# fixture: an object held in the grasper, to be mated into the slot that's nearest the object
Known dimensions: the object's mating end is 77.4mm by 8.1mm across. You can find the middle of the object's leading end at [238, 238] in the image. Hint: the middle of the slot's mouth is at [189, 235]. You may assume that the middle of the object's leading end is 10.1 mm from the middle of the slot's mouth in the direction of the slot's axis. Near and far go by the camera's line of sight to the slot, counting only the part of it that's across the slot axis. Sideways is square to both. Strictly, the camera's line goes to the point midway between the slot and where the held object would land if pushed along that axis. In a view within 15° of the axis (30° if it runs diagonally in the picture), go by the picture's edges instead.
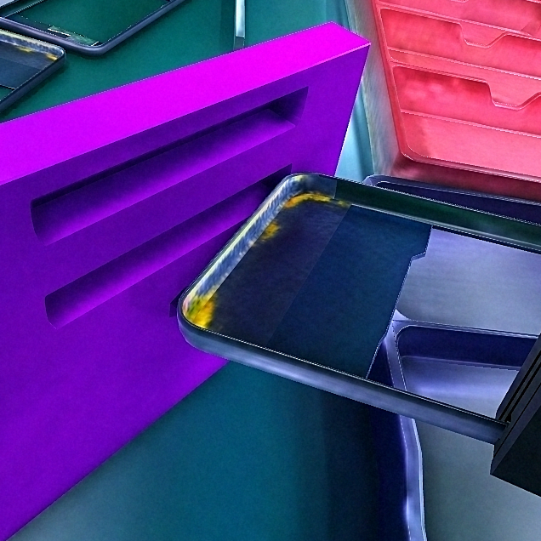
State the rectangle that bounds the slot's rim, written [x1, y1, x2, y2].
[47, 166, 290, 325]
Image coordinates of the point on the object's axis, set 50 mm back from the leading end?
[421, 286]
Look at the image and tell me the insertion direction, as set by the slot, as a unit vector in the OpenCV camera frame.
[-0.77, -0.53, 0.36]
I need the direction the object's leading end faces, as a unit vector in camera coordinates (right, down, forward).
[-0.95, -0.23, 0.22]
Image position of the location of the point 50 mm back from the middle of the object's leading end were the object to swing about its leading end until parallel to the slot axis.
[388, 351]
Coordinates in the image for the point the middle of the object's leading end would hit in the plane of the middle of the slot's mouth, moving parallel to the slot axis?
[212, 218]
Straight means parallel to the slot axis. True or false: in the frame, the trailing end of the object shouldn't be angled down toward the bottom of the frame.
False
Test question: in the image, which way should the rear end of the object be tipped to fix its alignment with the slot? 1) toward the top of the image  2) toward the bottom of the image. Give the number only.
2
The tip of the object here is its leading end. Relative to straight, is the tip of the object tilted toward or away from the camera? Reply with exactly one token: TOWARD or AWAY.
TOWARD
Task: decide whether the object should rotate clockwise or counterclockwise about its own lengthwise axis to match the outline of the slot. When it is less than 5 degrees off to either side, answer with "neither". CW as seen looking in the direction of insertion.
neither
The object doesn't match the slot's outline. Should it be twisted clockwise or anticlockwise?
anticlockwise
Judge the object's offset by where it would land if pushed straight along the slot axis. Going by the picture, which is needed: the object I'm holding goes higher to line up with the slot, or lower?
lower
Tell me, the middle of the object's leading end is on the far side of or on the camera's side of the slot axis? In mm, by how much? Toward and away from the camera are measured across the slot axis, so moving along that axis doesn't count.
Far side, 4.0 mm
